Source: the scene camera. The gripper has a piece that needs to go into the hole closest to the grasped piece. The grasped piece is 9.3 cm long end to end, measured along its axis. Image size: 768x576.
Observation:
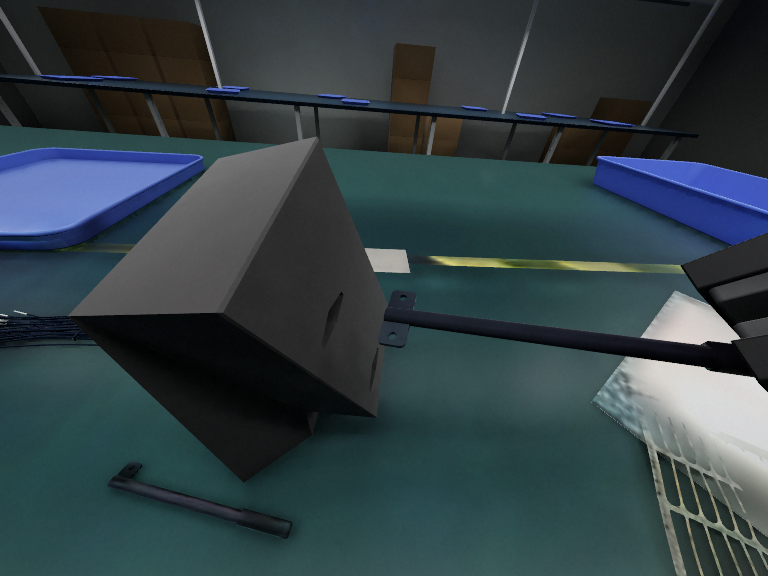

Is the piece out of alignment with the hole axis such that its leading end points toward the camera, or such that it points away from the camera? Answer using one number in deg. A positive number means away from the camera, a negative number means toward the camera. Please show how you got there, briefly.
If it were straight, the piece would be seen about 75° from end-on
It's seen about 74° from end-on
Its tail end leans 75 - 74 = 1° toward the camera, so its leading end points away from the camera
Answer: 1
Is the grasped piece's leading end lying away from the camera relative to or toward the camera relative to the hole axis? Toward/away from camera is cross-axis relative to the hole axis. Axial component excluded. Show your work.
Leading end at (385, 314), hole at (332, 316)
Gap along the axis ≈ 18.2 mm
Pushed straight in, it lands at (327, 315)
Its miss has a component of 5.9 px toward the camera
Scale that way ≈ 1.51 px/mm
Offset = 5.9 / 1.51 = 3.9 mm
Answer: toward
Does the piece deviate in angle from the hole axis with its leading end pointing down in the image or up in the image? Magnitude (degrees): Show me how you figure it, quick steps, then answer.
Leading end at (385, 314)
50 mm back along its center line: (597, 342)
If it were straight, that would be at (594, 311)
The difference has a component of 31.2 px down in the image
At about 4.46 px/mm, that's 31.2 / 4.46 = 7.0 mm
Its tail end leans asin(7.0 / 50) = 8° that way, so its leading end points up in the image
Answer: up, 8°
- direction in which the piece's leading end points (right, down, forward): [-0.95, -0.09, 0.29]
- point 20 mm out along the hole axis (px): (394, 315)
